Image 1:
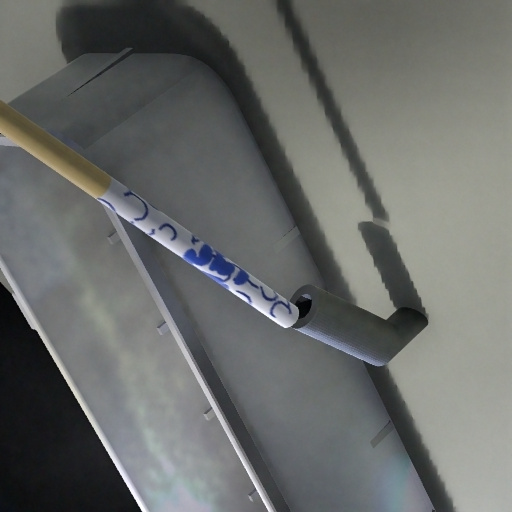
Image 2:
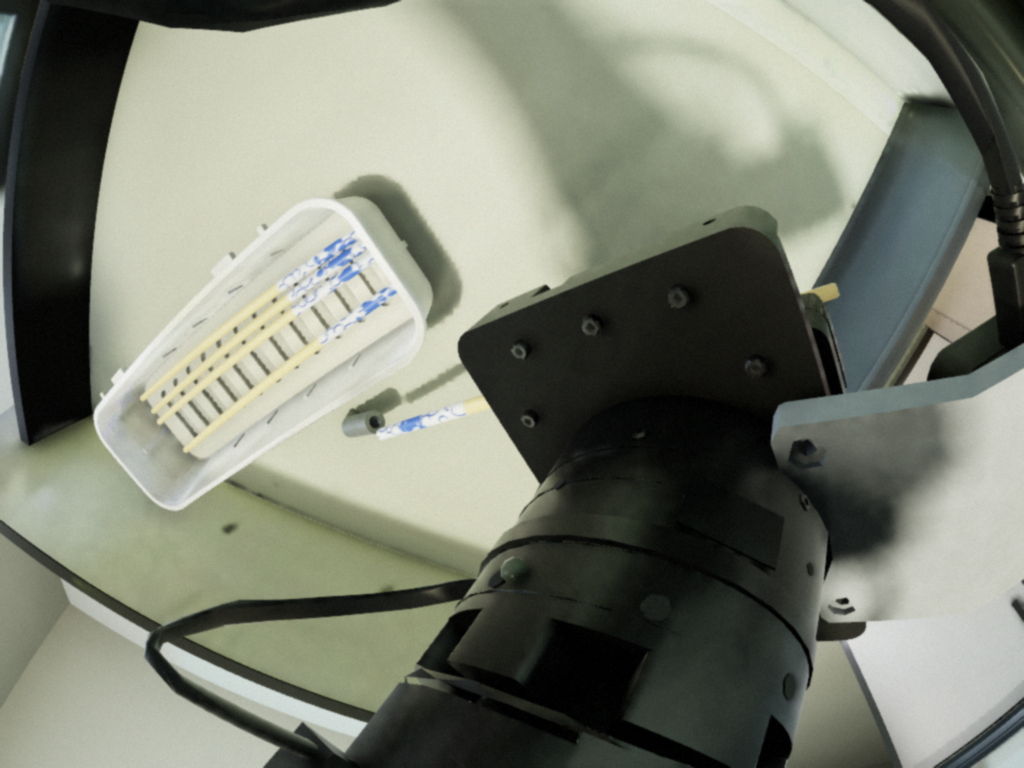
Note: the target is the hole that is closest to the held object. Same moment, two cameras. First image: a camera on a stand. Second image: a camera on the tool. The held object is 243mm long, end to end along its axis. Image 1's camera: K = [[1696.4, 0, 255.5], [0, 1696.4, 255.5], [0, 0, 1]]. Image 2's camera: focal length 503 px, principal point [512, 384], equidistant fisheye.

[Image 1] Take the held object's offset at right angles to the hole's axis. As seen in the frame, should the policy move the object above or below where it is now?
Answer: Above

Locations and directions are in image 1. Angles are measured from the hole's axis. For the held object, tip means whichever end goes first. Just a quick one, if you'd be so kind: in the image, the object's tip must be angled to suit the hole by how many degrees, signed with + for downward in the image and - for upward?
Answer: -8.2°

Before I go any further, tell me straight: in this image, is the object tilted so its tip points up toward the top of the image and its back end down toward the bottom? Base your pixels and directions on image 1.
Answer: No

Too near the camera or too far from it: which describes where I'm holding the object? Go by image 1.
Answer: Too near the camera.

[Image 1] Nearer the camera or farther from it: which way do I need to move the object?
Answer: Farther from it.
